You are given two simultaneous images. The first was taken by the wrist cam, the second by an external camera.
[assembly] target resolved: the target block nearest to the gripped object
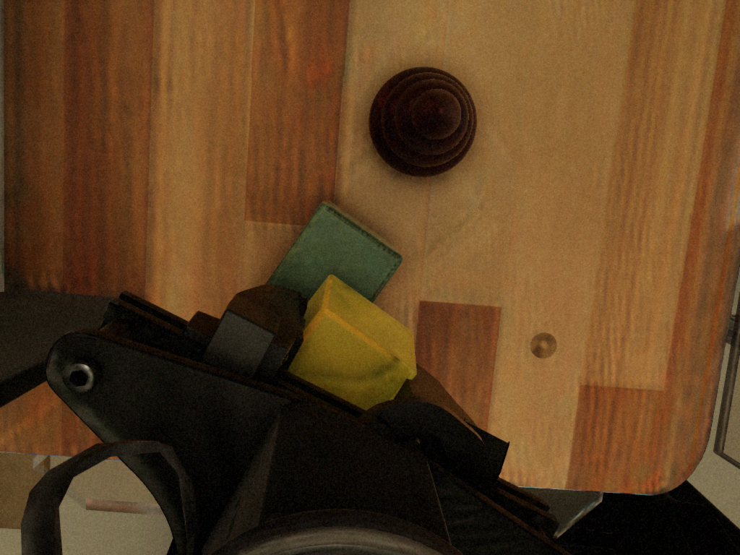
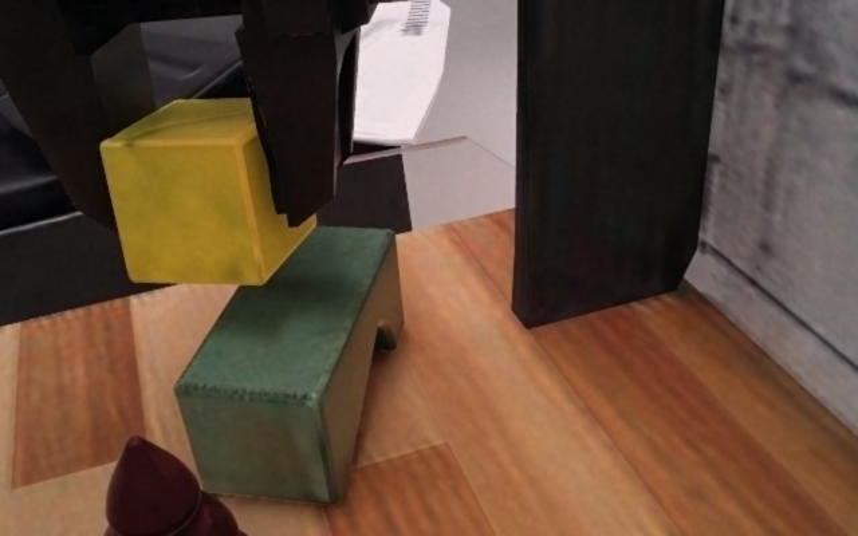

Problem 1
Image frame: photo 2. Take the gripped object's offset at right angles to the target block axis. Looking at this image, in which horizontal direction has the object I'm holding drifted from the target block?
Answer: To the left.
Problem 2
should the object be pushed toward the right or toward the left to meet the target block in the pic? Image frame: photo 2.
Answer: toward the right
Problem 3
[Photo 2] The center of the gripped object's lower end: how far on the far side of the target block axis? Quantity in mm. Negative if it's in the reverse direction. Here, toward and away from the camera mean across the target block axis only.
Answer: 3.1
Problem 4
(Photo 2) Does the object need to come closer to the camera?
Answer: Yes.
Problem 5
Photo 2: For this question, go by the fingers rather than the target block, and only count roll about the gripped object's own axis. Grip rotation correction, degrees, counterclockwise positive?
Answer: +8°
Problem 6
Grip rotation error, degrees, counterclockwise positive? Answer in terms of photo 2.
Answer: -8°
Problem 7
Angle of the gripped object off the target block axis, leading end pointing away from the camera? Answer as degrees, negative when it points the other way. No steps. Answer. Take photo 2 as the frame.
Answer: -8
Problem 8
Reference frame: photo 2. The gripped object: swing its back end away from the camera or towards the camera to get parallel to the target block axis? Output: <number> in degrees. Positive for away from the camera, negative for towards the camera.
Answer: -8
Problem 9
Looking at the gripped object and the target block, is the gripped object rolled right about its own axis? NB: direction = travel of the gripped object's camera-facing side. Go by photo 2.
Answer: No
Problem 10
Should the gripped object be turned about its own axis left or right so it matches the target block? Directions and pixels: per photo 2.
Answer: Right
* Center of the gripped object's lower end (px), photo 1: x=341, y=341
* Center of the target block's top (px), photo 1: x=304, y=315
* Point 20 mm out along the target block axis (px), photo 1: x=299, y=331
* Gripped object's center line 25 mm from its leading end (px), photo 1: x=337, y=380
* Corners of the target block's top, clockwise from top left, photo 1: x=322, y=201, x=405, y=259, x=287, y=423, x=205, y=370
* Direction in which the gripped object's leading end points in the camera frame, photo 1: [0.00, -0.29, 0.96]
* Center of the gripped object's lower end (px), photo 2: x=228, y=254
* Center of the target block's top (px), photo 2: x=295, y=297
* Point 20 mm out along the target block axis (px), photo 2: x=280, y=214
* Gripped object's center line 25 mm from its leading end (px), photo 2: x=204, y=136
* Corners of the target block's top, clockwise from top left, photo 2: x=277, y=221, x=396, y=226, x=319, y=399, x=168, y=386
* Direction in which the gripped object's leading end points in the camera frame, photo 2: [0.09, 0.90, 0.42]
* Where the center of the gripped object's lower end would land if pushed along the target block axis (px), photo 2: x=238, y=300
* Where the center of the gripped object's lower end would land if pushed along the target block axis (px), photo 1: x=342, y=331
